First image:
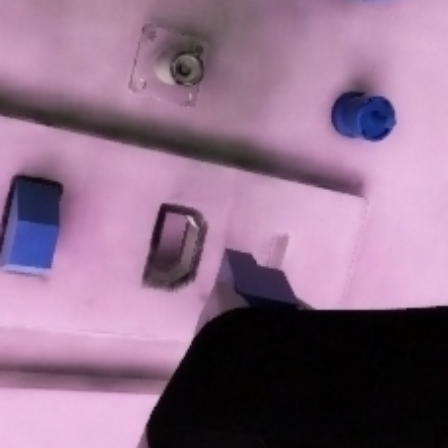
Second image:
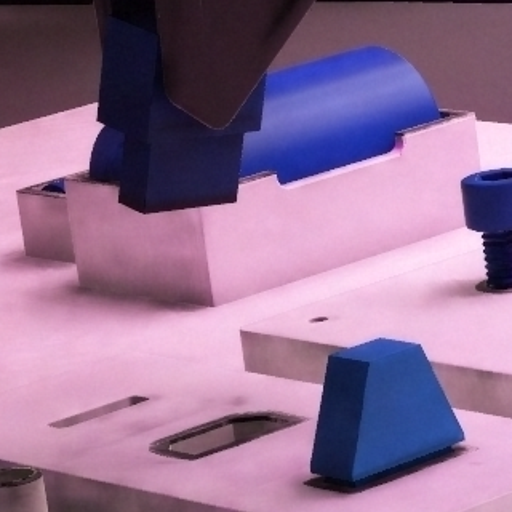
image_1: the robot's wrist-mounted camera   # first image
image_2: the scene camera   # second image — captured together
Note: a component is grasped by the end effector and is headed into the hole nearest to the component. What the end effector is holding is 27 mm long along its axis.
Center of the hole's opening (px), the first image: (176, 249)
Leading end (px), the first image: (234, 288)
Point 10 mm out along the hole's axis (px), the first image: (188, 259)
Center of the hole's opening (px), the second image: (222, 433)
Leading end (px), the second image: (171, 199)
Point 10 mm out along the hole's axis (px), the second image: (212, 367)
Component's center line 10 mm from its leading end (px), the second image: (178, 132)
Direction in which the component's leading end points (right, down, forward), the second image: [-0.13, 0.94, 0.32]
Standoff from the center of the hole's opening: 3.5 cm
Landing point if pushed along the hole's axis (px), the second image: (204, 434)
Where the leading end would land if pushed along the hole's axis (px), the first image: (186, 245)

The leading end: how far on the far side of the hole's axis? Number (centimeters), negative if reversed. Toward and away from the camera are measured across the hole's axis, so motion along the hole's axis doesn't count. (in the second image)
0.1

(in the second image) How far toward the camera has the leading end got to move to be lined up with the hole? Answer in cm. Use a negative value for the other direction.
0.1

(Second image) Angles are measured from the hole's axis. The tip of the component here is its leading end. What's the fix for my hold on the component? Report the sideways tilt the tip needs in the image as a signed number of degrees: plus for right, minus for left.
13°

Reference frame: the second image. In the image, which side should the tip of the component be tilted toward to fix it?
Right

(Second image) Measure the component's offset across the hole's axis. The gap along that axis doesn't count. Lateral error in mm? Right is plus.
-3 mm

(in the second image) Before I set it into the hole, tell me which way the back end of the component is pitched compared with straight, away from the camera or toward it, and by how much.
Toward the camera by 5°

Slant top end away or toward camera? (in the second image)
away

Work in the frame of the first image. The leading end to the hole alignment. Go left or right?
Left

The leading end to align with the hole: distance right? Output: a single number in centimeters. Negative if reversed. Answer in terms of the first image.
-0.3
